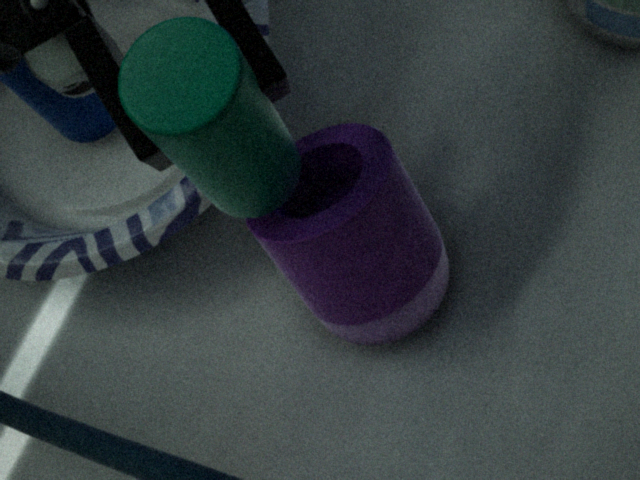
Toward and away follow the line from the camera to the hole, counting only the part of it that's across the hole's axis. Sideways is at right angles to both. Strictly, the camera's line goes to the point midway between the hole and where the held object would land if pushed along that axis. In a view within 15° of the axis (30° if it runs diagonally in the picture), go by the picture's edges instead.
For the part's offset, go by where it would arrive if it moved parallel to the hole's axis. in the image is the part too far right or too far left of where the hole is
too far left
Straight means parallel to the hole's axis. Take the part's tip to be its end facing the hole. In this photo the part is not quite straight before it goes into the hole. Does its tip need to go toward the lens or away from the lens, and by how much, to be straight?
Toward the lens, 33°
